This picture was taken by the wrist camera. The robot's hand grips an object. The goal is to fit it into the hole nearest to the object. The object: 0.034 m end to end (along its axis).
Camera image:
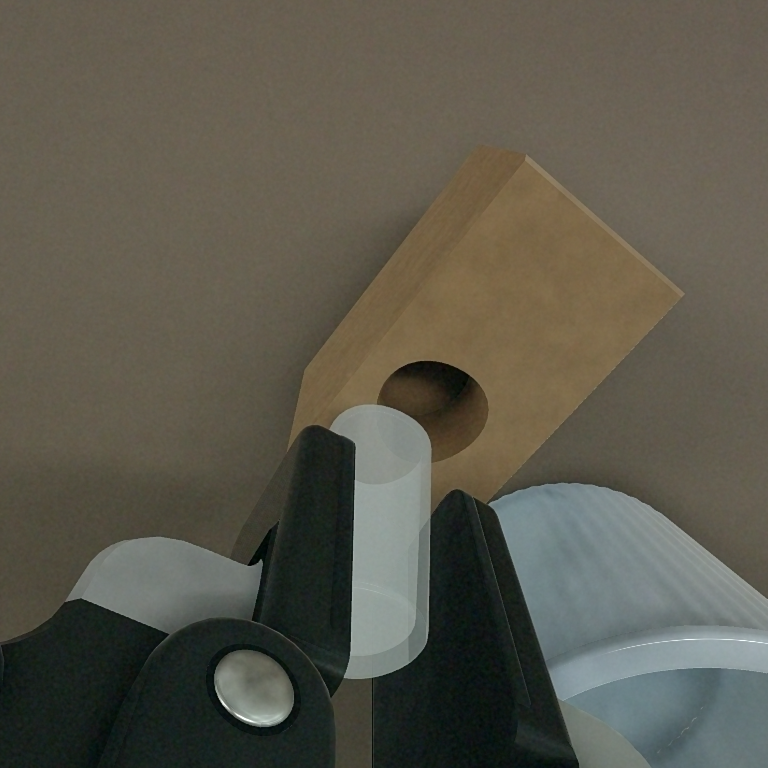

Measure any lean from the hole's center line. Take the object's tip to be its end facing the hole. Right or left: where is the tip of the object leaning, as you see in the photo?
right

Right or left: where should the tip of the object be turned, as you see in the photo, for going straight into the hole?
left

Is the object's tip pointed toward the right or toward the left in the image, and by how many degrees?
Toward the right, 5.9°

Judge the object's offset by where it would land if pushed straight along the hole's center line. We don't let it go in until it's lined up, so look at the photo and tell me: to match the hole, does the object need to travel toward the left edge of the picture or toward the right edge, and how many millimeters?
Toward the right edge, 8.8 mm

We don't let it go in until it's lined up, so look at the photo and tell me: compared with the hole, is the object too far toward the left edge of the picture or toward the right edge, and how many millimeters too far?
Toward the left edge, 8.8 mm

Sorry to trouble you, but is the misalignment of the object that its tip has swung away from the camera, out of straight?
No

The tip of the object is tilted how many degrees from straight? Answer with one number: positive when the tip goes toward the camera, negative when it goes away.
+5.8°

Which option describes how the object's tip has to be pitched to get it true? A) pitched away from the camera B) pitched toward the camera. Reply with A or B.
A

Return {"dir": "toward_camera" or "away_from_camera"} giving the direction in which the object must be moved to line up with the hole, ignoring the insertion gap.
{"dir": "toward_camera"}
